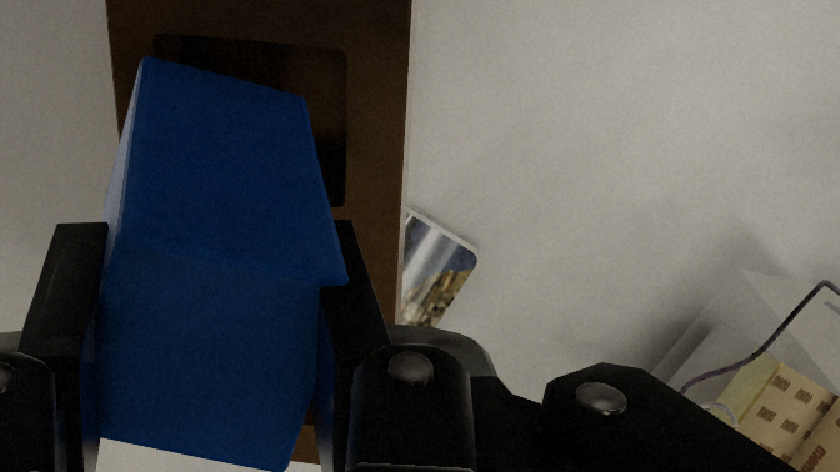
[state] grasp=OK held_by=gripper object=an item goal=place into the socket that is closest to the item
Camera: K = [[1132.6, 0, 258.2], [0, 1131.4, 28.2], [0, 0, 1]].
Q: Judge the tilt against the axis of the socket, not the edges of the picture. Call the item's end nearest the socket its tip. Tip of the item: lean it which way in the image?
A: Right
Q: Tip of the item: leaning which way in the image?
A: Left
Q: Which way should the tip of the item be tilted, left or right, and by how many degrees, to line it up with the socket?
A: Right, 9 degrees
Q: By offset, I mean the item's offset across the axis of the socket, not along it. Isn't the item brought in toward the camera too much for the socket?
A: No
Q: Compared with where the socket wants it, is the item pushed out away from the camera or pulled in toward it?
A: Pushed out
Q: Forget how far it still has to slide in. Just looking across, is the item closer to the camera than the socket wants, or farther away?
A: farther away
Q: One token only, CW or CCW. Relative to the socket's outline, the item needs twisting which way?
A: CCW
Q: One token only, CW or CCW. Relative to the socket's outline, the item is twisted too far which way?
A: CW
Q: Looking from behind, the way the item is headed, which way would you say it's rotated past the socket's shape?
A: Clockwise.
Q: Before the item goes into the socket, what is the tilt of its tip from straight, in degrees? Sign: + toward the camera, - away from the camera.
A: -14°
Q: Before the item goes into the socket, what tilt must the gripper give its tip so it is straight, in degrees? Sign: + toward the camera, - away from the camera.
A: +14°
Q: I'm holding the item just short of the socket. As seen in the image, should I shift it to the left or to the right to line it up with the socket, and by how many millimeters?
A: To the right, 6.1 mm
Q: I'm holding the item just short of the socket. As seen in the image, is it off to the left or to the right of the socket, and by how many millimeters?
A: To the left, 6.1 mm
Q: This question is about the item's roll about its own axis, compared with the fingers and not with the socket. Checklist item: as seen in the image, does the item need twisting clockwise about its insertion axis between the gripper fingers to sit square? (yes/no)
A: No
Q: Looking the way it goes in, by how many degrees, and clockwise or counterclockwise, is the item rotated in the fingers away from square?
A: It's rotated 15° clockwise away from square.
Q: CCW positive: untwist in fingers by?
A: +15°
